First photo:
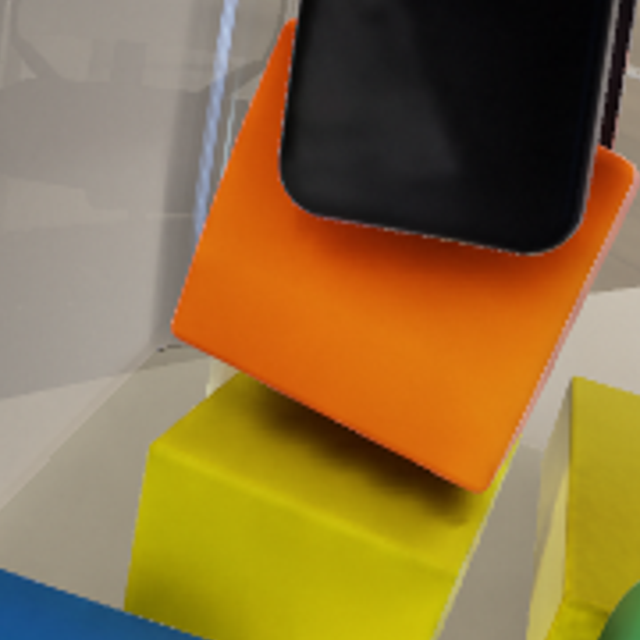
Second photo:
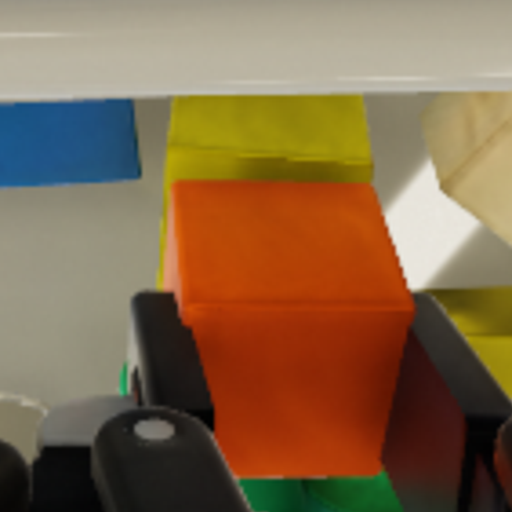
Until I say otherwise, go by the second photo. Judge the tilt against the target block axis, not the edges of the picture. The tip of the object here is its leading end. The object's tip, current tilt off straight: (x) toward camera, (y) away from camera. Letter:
x
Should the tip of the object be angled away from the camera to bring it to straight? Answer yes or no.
yes
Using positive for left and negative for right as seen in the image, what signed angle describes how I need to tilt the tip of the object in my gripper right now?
-9°
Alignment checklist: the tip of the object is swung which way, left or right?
left
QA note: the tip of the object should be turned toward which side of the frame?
Right
